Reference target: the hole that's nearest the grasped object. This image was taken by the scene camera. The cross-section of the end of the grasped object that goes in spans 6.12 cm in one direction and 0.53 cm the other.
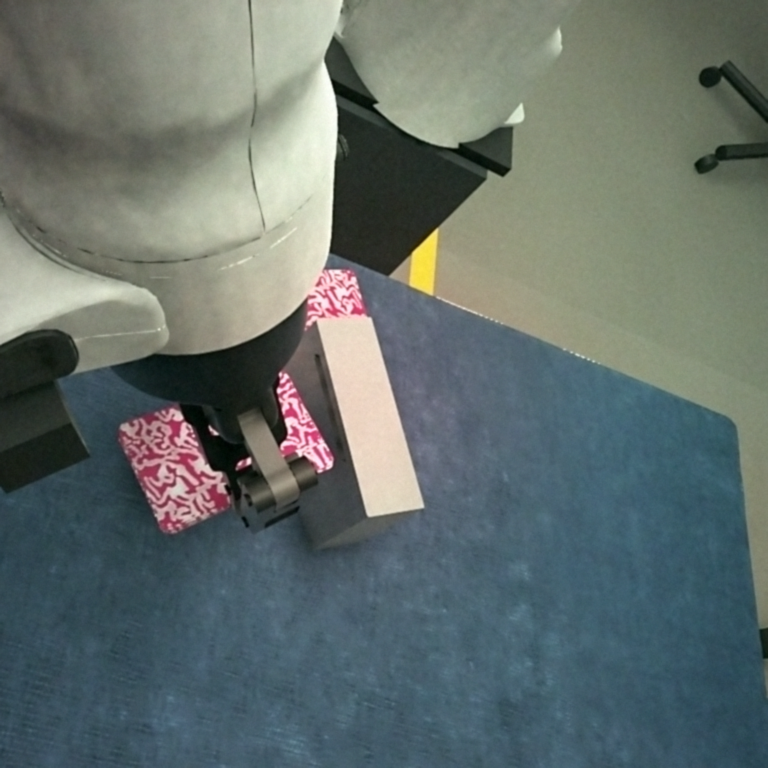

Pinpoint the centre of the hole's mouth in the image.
[329, 407]
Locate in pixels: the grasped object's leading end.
[308, 415]
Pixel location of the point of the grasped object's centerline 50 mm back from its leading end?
[216, 451]
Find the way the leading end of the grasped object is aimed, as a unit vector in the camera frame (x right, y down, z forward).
[0.84, -0.33, 0.42]
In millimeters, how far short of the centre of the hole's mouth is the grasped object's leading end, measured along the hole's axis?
16.2 mm
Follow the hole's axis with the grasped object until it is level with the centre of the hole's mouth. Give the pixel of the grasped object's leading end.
[336, 413]
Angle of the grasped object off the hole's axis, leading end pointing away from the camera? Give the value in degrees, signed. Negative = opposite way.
-7
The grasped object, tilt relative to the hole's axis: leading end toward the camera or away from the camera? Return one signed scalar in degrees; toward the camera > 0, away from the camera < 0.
7
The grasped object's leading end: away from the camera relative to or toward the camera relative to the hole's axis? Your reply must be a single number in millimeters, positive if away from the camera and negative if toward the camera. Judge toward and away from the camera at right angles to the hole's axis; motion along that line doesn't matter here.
-7.0
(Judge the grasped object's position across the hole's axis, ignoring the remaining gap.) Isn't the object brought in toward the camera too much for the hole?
Yes
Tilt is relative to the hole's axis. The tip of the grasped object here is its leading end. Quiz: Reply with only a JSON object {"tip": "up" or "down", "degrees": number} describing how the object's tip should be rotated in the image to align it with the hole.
{"tip": "down", "degrees": 15}
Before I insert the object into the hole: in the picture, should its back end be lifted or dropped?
Lifted
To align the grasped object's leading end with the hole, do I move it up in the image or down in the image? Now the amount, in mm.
up, 3.4 mm
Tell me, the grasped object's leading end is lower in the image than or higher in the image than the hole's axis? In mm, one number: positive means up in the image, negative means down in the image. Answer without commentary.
-3.4
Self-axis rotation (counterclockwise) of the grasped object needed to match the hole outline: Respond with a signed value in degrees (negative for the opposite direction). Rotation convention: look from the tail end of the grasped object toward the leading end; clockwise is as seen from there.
-11
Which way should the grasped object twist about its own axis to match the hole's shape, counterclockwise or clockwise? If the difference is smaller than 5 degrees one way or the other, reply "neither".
clockwise
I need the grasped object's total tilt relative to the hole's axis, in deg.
17 degrees
